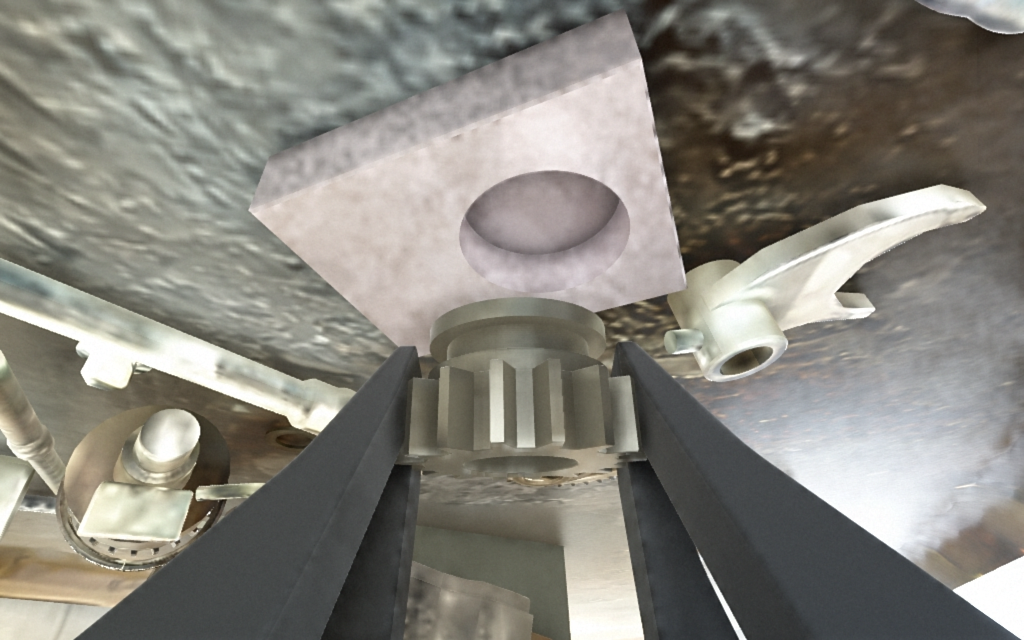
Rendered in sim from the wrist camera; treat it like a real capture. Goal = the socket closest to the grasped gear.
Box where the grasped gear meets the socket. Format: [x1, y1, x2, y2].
[310, 80, 800, 570]
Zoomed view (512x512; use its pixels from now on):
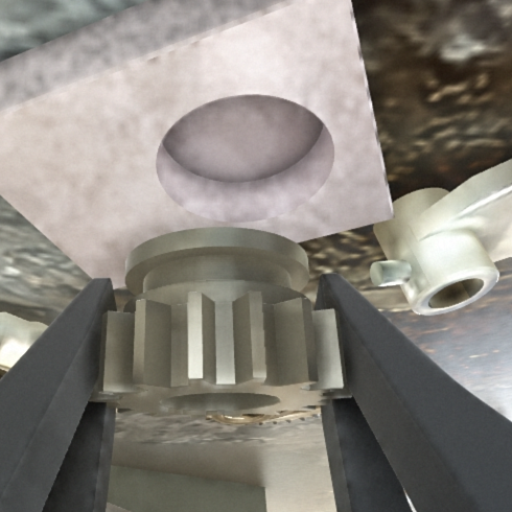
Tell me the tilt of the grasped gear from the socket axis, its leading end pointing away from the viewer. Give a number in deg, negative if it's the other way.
-12
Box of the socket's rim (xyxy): [155, 94, 334, 222]
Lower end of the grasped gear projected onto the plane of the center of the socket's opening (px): (213, 193)
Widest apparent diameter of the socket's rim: 179 px
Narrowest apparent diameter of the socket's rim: 127 px
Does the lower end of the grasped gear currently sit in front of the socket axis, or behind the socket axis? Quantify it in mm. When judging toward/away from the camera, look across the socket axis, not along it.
Behind, 6.3 mm
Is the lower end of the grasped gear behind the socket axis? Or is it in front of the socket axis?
Behind
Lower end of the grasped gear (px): (216, 266)
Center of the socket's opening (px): (244, 166)
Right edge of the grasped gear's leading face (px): (307, 262)
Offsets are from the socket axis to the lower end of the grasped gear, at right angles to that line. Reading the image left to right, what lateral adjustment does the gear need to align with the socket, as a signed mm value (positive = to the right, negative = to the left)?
+5.9 mm
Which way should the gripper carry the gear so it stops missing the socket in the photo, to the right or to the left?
It should carry it to the right.
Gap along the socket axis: 16.3 mm
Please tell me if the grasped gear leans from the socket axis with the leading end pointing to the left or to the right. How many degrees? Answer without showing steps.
Right, 1 deg
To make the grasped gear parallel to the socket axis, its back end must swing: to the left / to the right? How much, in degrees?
Right, 1 deg
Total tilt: 12 deg
